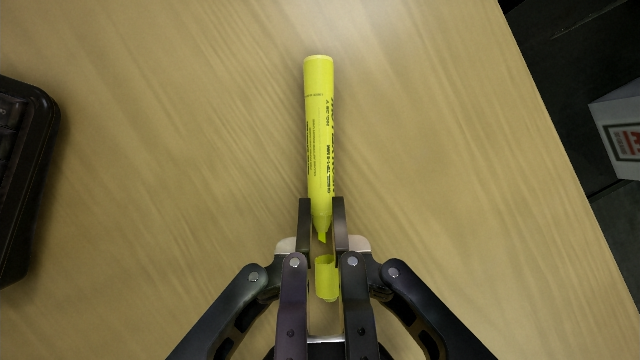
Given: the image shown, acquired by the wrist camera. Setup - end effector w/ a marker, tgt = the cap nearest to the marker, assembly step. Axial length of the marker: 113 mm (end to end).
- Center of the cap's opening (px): (325, 259)
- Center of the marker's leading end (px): (323, 242)
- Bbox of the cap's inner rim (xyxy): [315, 255, 335, 264]
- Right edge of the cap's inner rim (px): (335, 258)
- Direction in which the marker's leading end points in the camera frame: [0.02, 0.99, 0.12]
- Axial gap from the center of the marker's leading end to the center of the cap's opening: 12 mm
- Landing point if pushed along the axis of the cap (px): (326, 260)
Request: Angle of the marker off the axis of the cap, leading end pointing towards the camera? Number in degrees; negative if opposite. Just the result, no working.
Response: 0
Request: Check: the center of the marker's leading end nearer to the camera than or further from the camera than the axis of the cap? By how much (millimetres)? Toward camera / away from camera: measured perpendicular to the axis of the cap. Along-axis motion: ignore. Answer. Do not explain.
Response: Nearer, 2 mm
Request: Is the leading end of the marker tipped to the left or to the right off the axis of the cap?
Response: Left
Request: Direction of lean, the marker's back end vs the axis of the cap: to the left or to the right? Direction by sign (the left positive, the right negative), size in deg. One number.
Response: -6
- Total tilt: 6°
